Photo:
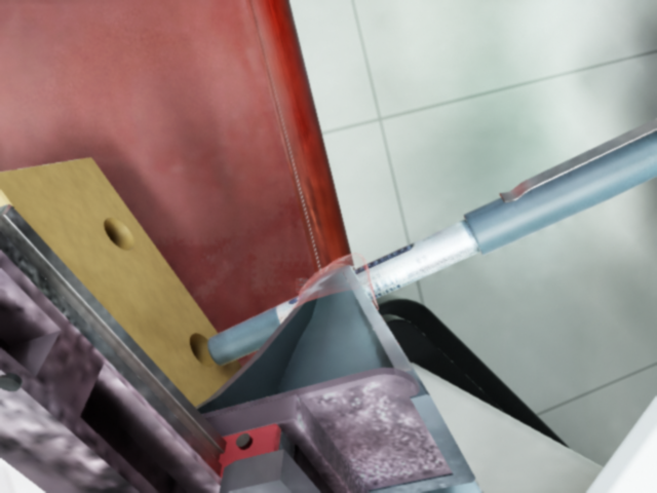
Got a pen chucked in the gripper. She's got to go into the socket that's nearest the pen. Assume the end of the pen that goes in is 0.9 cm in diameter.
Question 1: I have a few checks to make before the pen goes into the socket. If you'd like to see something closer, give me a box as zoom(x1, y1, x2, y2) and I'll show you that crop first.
zoom(130, 280, 280, 430)
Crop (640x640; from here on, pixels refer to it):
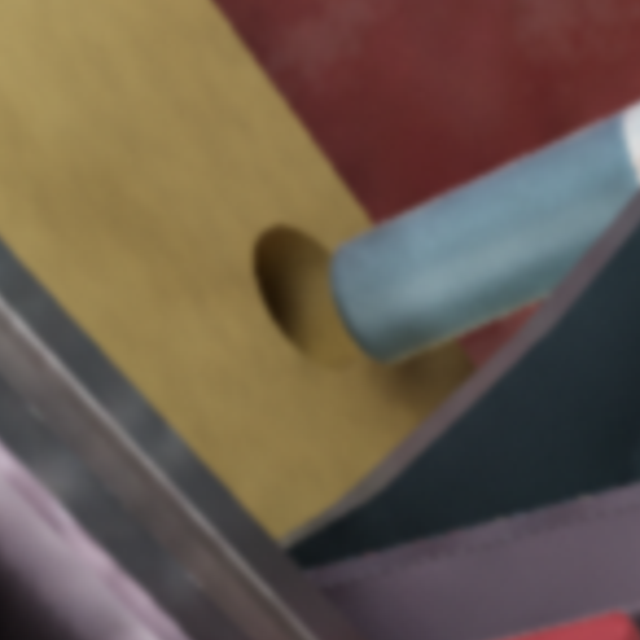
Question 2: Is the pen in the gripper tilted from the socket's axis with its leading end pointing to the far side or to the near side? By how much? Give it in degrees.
near side, 7 degrees
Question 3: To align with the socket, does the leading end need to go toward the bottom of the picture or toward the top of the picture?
up
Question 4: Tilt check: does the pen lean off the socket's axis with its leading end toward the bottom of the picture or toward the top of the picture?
up
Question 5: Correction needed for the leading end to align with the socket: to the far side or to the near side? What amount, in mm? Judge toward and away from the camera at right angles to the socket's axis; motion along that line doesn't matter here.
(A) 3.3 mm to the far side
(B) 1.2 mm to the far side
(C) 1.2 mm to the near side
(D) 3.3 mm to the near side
A
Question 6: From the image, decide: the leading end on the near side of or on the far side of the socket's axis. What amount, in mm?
near side, 3.3 mm
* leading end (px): [358, 307]
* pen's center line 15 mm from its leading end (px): [558, 216]
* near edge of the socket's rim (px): [273, 320]
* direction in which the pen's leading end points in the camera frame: [-0.89, 0.42, 0.17]
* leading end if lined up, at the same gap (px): [361, 264]
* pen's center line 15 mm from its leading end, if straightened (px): [533, 194]
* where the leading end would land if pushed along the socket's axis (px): [307, 340]
